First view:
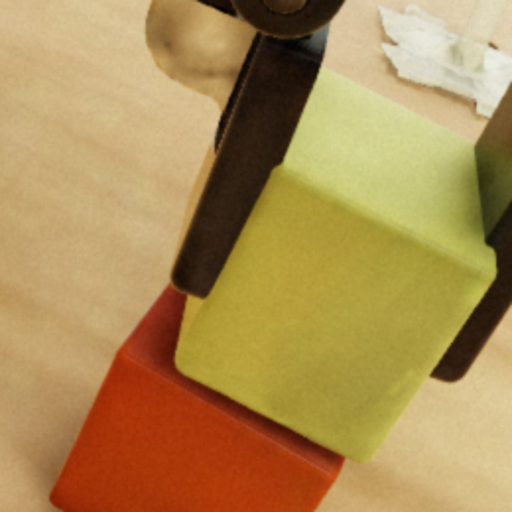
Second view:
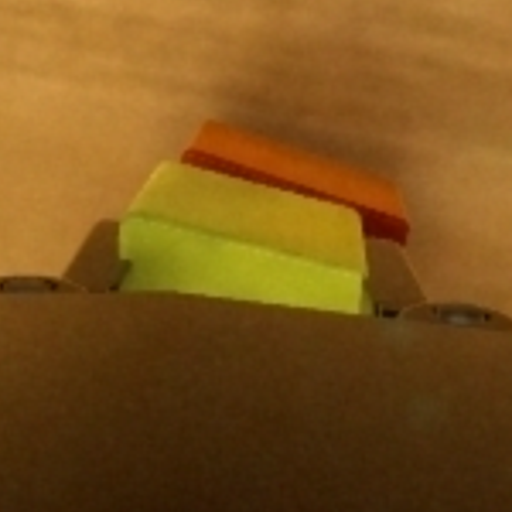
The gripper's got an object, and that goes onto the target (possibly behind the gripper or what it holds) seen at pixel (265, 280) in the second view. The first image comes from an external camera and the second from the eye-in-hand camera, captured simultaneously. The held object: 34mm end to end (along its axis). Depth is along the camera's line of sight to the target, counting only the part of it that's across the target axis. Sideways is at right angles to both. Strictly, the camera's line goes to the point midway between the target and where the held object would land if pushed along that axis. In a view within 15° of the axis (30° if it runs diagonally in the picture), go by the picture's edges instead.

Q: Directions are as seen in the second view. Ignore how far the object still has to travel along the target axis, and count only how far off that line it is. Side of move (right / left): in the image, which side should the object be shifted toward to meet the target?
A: Right
